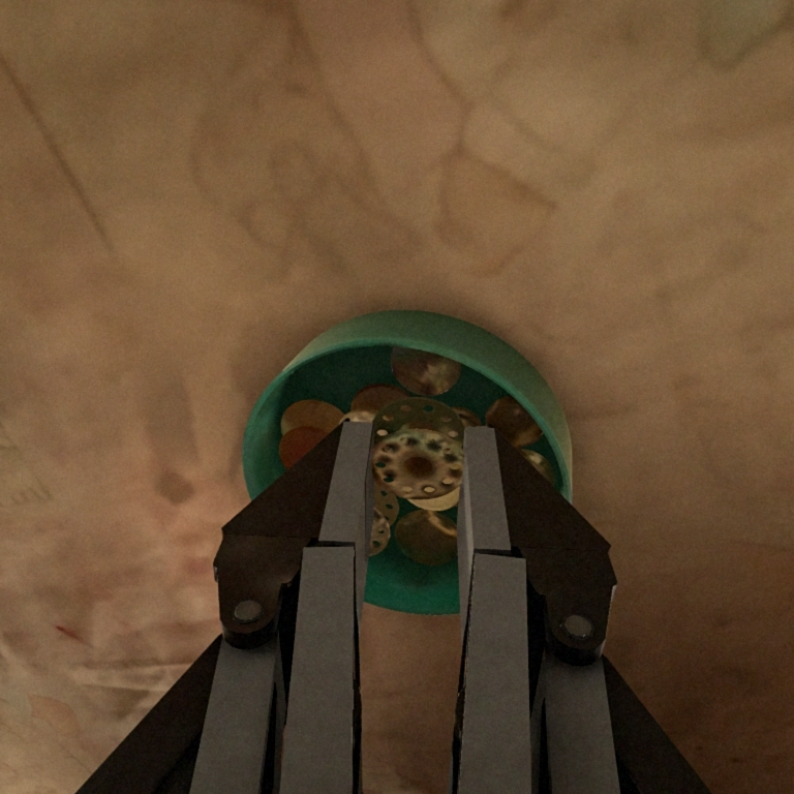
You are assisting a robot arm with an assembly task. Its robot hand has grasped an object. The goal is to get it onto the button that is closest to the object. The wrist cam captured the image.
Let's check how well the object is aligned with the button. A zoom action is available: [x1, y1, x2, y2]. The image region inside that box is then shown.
[290, 290, 520, 520]
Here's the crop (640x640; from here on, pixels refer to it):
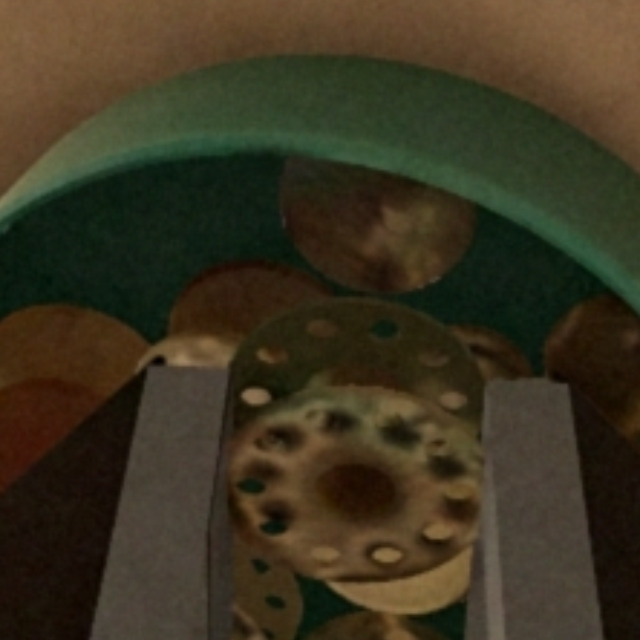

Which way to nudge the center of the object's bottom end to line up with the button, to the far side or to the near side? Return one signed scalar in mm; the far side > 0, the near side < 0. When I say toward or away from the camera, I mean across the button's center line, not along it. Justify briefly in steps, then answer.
Leading end at (354, 394), button at (373, 211)
Gap along the axis ≈ 23.4 mm
Pushed straight on, it lands at (409, 253)
Its miss has a component of 25.2 px to the far side
Scale that way ≈ 9.71 px/mm
Offset = 25.2 / 9.71 = 2.6 mm
Answer: -2.6

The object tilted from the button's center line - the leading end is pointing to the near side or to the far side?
Near side

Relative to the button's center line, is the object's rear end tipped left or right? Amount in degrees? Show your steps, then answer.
Leading end at (354, 394)
10 mm back along its center line: (350, 484)
If it were straight, that would be at (326, 467)
The difference has a component of 29.6 px right
At about 13.4 px/mm, that's 29.6 / 13.4 = 2.2 mm
Its rear end leans asin(2.2 / 10) = 13° that way, so its leading end points left
Answer: Right, 13 deg
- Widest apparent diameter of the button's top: 202 px
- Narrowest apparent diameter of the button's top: 173 px
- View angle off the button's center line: 30 deg
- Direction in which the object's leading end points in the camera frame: [0.05, -0.63, 0.77]
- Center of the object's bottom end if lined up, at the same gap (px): (313, 348)
